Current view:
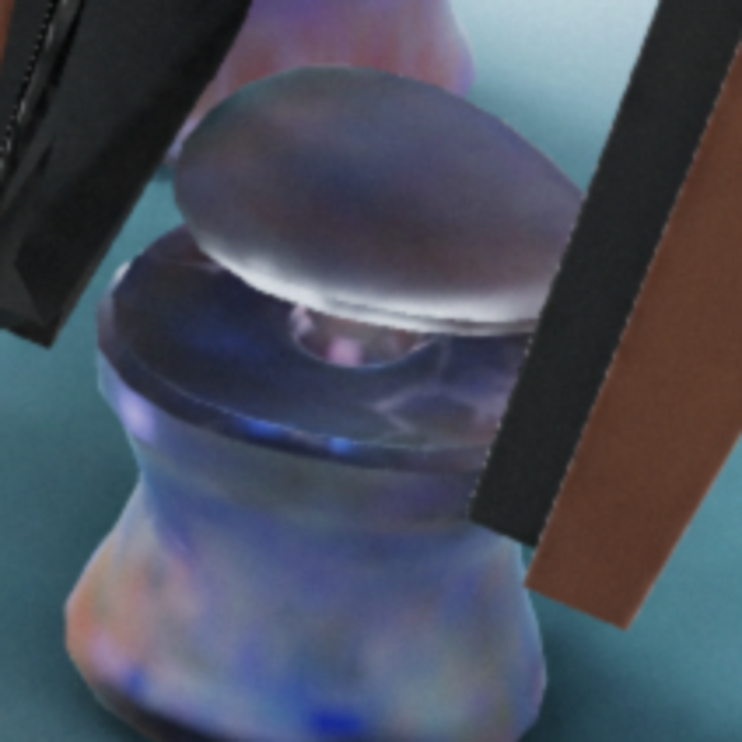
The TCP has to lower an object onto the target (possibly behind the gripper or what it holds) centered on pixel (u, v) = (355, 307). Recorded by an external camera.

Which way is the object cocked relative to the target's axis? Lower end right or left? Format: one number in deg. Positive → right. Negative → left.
-9
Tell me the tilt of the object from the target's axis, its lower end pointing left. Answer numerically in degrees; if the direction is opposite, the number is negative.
+9
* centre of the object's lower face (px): [385, 210]
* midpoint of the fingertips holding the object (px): [348, 269]
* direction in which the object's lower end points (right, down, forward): [-0.12, 0.73, 0.68]
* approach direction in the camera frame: [0.04, 0.74, 0.68]
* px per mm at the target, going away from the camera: 12.6
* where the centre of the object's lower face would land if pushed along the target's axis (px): [371, 306]
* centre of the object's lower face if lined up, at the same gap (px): [369, 210]
